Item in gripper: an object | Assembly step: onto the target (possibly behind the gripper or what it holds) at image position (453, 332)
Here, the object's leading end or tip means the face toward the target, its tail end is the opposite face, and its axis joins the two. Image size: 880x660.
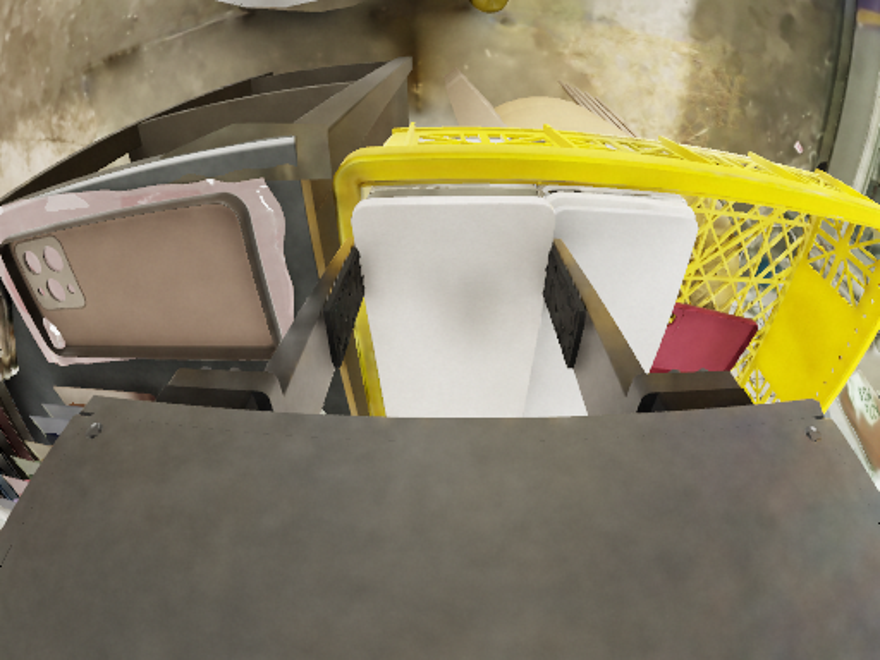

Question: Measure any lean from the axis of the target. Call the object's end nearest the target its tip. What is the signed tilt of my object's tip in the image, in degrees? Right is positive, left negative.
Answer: 2°

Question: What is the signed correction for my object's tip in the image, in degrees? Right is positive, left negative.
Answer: -2°

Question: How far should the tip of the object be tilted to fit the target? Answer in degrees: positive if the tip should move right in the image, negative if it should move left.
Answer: -2°

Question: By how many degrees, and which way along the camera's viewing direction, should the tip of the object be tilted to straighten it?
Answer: 4° away from the camera

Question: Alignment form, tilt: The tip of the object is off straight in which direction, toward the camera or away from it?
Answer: The tip is off straight by 4° toward the camera.

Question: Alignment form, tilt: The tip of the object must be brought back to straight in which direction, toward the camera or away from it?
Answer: The tip must be brought back 4° away from the camera.
